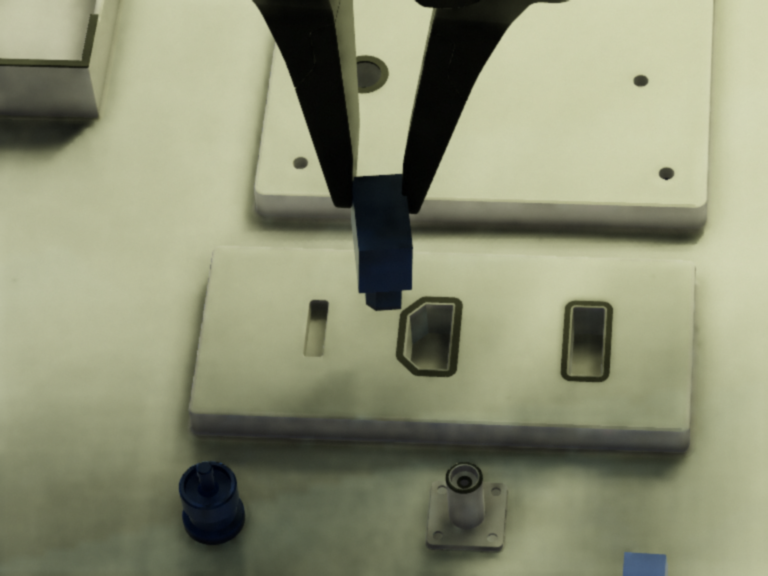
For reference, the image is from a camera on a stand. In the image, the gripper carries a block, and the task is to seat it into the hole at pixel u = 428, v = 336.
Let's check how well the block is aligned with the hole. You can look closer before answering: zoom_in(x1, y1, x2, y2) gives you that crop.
zoom_in(250, 150, 500, 400)
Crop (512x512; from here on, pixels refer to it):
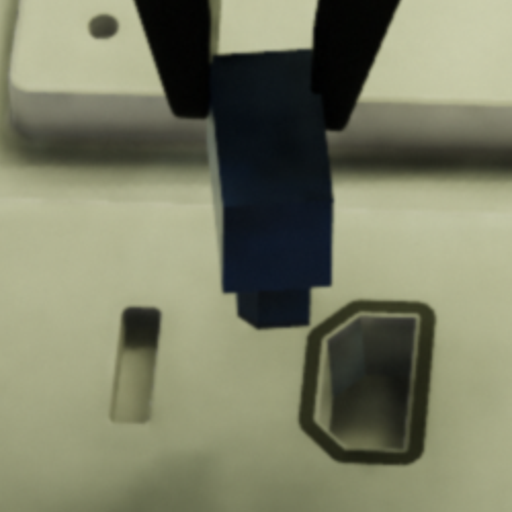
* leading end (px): (268, 269)
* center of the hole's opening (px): (365, 381)
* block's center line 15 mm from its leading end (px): (269, 188)
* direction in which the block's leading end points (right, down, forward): [-0.01, 0.59, 0.81]
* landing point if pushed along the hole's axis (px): (279, 376)
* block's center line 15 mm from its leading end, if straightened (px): (259, 187)
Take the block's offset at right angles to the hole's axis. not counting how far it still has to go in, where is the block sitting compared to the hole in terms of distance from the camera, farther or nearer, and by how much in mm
farther, 1.8 mm
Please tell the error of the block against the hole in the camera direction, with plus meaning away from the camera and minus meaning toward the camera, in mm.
+1.8 mm
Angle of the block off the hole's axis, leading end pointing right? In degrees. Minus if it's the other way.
-4
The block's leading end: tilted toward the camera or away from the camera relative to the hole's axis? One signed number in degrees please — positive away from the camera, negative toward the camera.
1
